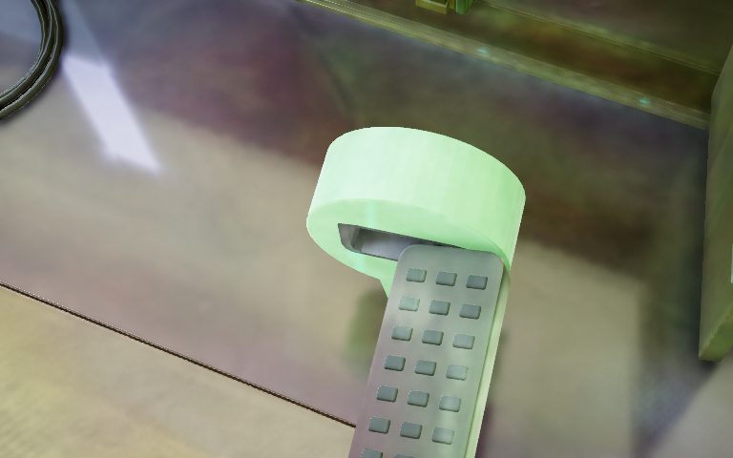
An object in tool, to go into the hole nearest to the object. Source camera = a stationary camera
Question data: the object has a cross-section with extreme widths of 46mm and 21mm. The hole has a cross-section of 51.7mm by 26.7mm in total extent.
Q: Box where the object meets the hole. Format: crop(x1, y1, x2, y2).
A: crop(200, 48, 610, 458)
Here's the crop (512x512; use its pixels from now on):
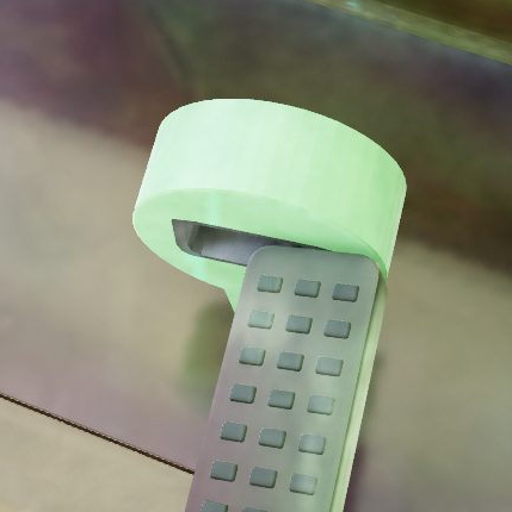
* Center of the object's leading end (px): (322, 260)
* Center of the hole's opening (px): (257, 252)
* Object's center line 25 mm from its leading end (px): (307, 327)
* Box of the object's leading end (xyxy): [260, 242, 383, 277]
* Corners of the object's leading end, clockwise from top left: (260, 242), (374, 253), (383, 277), (274, 266)
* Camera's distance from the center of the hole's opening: 48.3 cm
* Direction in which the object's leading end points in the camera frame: [0.24, -0.89, 0.40]
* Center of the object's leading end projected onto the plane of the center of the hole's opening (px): (323, 255)

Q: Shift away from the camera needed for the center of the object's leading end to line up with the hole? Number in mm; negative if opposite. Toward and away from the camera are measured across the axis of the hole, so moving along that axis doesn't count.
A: +11

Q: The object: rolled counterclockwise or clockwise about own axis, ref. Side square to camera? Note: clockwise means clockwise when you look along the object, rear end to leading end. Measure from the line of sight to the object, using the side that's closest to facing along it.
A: Counterclockwise

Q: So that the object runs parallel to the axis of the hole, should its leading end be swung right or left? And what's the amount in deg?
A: Right, 1 deg

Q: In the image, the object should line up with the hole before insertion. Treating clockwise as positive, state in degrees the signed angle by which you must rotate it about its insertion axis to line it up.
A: +13°

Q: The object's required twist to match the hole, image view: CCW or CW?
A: CW

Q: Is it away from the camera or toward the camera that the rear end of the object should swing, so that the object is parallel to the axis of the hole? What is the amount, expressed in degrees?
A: Away, 1 deg
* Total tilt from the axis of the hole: 1 deg
